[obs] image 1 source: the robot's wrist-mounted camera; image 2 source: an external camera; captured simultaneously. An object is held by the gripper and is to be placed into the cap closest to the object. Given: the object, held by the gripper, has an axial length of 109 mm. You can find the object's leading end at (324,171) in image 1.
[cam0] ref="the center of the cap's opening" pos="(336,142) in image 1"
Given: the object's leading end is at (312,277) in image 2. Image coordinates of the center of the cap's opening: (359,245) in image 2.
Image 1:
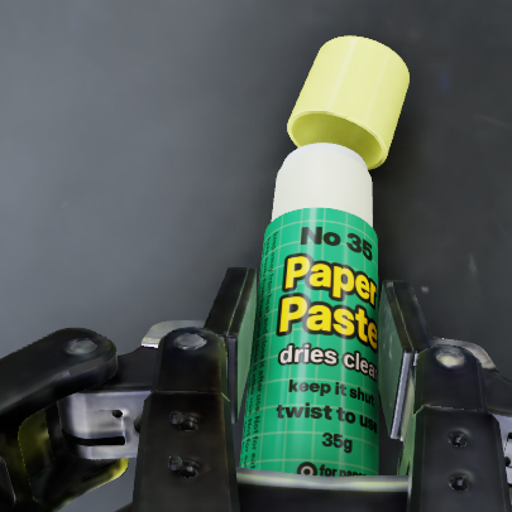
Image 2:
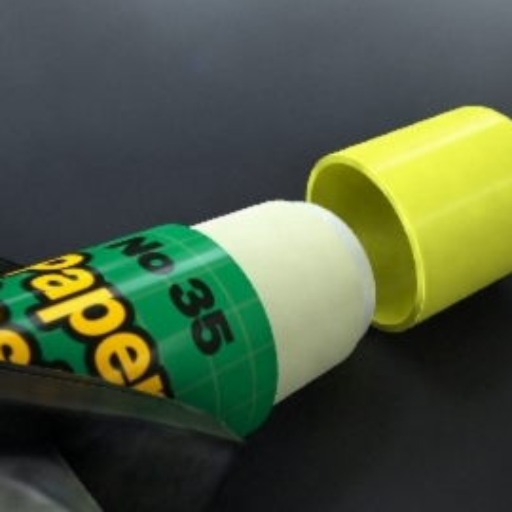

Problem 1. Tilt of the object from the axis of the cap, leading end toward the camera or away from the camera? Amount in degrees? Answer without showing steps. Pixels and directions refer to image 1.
16° away

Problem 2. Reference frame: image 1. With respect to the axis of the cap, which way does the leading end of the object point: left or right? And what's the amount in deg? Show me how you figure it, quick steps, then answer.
Leading end at (324,171)
50 mm back along its center line: (316,328)
If it were straight, that would be at (265,334)
The difference has a component of 44.1 px right
At about 4.02 px/mm, that's 44.1 / 4.02 = 11.0 mm
Its tail end leans asin(11.0 / 50) = 13° that way, so its leading end points left
So: 13° left

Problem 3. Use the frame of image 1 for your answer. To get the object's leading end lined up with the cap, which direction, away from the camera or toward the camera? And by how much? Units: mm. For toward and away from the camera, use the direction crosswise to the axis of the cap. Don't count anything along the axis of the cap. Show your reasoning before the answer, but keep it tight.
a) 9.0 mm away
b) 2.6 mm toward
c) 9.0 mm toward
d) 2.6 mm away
Image 1: leading end at (324,171), cap at (336,142)
Image 2: leading end at (312,277), cap at (359,245)
Let g be the gap along the axis, d the offset away from image 1's camera, and s the offset to the right in image 1
s ≈ -0.2 mm
In image 1 it looks 8.9 mm out along the axis: 0.87 g + 0.49 d = 8.9
In image 2 it looks 1.5 mm across the axis (down is positive): 0.63 d + 0.78 s = 1.5
Solving: g = 8.7 mm, d = 2.6 mm
So: b

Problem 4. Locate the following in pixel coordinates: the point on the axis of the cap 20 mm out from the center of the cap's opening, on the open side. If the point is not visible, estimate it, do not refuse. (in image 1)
(314,201)

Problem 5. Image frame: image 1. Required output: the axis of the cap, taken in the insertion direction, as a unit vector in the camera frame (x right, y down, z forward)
[0.30, -0.86, 0.41]

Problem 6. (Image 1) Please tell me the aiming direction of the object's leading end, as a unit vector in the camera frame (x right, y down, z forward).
[0.03, -0.79, 0.62]

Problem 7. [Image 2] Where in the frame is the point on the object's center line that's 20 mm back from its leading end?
(220,320)

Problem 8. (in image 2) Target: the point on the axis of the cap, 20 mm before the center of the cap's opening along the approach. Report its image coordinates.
(251,293)

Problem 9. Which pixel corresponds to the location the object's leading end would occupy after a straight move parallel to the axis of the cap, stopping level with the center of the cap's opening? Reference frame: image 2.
(356,257)

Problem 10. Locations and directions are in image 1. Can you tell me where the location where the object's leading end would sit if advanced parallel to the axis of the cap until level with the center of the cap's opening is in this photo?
(333,146)

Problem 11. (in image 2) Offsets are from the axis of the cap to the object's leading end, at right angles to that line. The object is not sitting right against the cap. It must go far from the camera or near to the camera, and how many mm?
Near to the camera, by 2.3 mm.

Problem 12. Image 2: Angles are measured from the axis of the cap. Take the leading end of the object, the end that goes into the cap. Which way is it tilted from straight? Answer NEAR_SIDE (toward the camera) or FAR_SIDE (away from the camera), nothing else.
FAR_SIDE

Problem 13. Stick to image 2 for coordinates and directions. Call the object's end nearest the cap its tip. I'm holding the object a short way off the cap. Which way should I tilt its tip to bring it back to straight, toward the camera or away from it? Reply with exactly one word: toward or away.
toward
